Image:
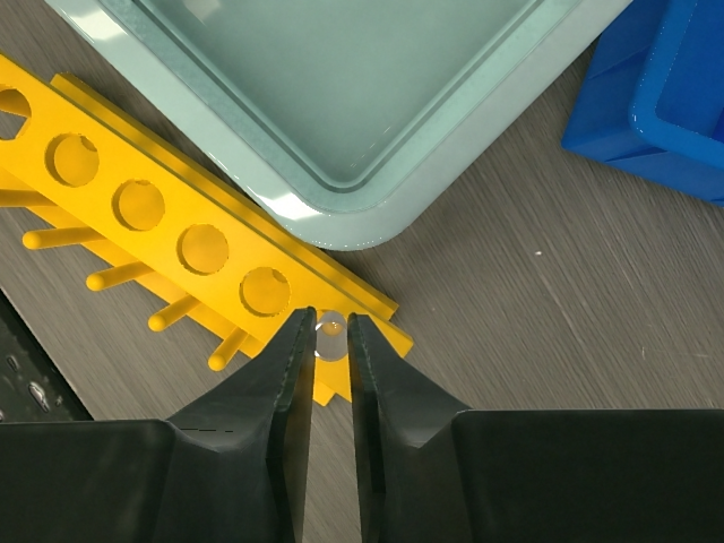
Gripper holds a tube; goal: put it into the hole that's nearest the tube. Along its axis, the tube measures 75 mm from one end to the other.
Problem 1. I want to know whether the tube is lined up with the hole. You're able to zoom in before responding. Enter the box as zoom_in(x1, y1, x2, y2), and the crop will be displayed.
zoom_in(280, 270, 400, 390)
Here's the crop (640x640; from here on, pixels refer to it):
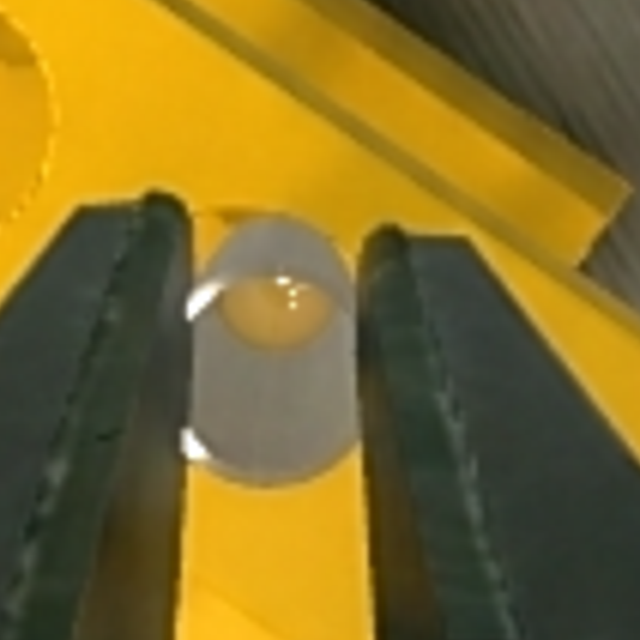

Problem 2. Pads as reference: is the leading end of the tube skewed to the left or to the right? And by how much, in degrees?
0°

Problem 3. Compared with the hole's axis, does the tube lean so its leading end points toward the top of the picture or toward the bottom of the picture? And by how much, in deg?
10° down

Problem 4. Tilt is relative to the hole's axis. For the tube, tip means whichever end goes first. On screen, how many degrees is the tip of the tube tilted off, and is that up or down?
10°, down

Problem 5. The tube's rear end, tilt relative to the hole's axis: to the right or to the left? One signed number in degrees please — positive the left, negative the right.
-1

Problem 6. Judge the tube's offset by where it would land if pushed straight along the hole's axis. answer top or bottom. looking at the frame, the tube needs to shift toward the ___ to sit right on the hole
bottom

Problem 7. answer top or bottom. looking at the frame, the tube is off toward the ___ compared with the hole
top

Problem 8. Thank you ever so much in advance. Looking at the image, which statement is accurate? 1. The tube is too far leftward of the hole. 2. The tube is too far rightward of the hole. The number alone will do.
2

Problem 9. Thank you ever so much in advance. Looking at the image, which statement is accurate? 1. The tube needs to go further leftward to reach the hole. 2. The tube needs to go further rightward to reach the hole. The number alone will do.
1
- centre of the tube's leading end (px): (277, 285)
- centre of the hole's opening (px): (240, 339)
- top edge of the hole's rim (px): (239, 209)
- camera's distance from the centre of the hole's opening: 22.6 cm
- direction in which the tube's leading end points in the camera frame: [-0.05, 0.04, 1.00]
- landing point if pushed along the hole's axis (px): (278, 275)
